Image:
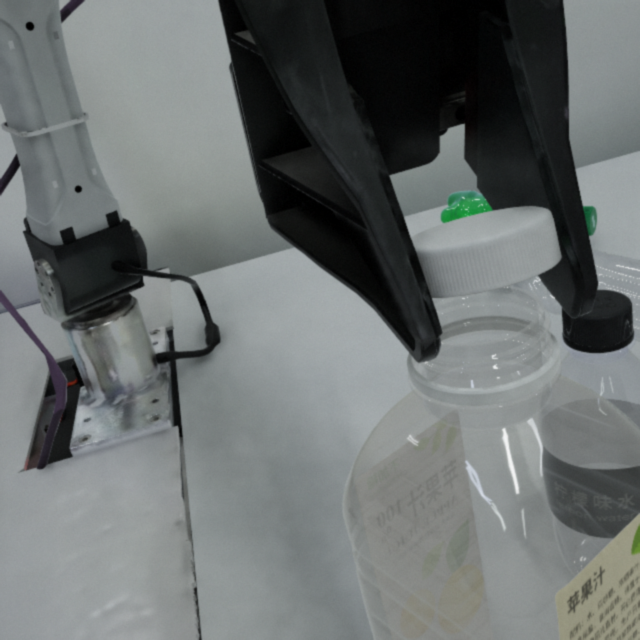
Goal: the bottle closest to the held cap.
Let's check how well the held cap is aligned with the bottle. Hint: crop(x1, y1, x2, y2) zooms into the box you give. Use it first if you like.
crop(360, 140, 640, 420)
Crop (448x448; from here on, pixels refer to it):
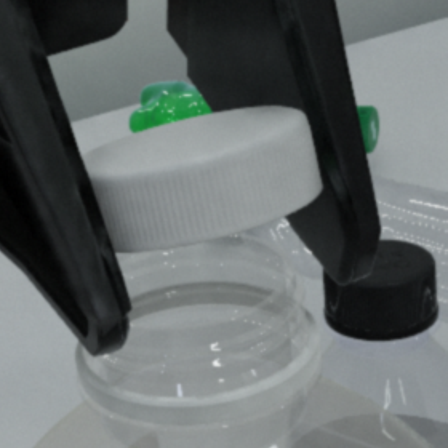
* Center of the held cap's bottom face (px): (198, 212)
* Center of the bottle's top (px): (185, 276)
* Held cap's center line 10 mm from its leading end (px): (184, 153)
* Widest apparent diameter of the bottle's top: 215 px
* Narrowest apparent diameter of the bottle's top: 96 px
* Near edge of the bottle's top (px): (191, 328)
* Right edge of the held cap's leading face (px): (321, 184)
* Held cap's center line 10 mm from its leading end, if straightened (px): (191, 155)
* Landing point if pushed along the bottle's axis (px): (205, 270)
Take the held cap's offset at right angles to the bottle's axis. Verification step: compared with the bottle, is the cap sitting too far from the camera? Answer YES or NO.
YES
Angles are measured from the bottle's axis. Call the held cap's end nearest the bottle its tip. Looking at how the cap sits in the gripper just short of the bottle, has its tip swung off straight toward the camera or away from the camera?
Its tip has swung 11° toward the camera.
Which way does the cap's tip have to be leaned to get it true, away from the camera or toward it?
Away
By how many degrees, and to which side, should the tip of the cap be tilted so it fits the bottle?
6° to the left
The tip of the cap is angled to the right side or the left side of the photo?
It is angled to the right side.
